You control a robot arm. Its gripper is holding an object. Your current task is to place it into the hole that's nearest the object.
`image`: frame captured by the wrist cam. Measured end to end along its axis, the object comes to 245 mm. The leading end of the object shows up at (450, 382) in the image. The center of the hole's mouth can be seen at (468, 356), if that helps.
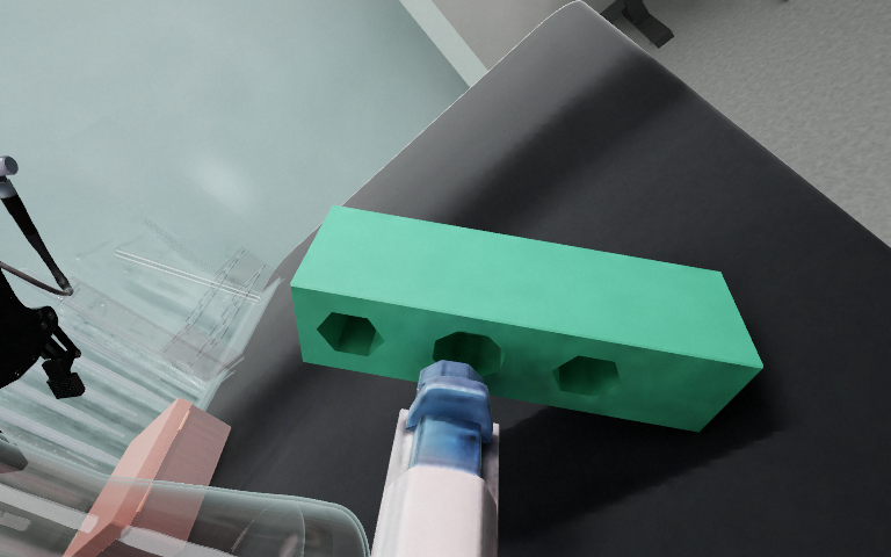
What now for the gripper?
Swing the object's rear end 7° away from the camera, pivoting on its leading end. Move the object 3.7 mm right and 6.4 mm toward the camera. Then push it straight in.
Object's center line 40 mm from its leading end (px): (435, 533)
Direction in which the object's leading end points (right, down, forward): [0.09, -0.59, 0.80]
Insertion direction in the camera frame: [0.13, -0.67, 0.73]
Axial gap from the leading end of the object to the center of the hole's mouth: 4.7 mm
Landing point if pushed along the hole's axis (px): (452, 368)
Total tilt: 7°
